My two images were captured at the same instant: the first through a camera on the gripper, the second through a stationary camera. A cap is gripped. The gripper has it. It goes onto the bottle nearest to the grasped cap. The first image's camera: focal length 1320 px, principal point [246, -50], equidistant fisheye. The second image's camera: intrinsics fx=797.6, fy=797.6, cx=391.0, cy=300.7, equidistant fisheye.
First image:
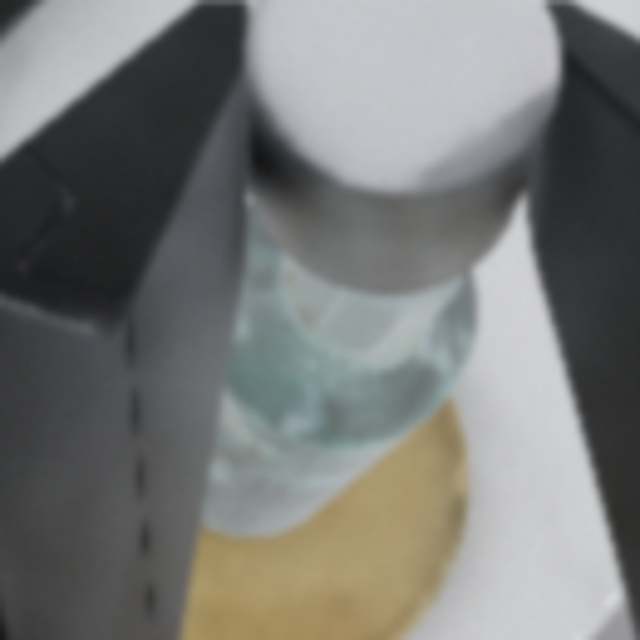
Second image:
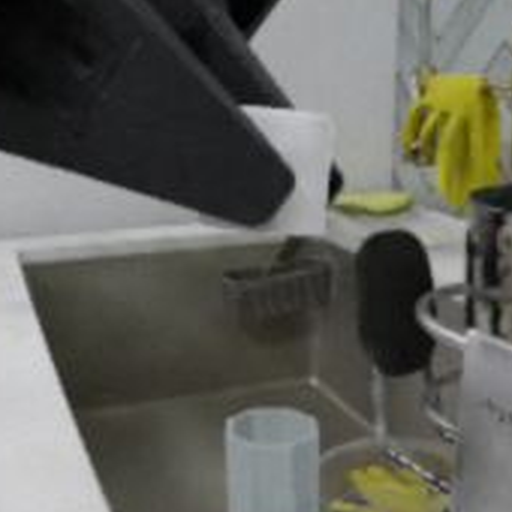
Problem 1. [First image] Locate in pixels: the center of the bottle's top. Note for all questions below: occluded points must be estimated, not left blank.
[397, 237]
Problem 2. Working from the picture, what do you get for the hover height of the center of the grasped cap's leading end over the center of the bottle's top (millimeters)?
34.4
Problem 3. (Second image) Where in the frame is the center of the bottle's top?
[271, 427]
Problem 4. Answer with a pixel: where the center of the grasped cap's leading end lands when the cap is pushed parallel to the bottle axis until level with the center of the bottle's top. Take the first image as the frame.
[316, 285]
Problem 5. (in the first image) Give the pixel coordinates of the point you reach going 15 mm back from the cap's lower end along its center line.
[398, 85]
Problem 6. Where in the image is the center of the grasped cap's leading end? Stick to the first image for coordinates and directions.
[385, 166]
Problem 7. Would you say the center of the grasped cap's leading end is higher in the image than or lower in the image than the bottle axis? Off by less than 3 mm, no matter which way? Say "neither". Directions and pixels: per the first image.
Lower
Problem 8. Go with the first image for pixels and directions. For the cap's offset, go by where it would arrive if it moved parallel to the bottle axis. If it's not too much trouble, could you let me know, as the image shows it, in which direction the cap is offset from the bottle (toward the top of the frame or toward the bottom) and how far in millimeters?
Toward the bottom of the frame, 5.7 mm
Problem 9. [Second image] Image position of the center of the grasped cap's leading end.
[261, 228]
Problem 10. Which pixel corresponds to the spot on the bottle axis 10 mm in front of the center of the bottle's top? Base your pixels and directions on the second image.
[271, 376]
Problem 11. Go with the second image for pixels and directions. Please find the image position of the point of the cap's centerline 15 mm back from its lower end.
[269, 146]
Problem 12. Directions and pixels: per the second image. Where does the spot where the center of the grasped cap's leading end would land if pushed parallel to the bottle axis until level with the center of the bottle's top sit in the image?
[261, 403]
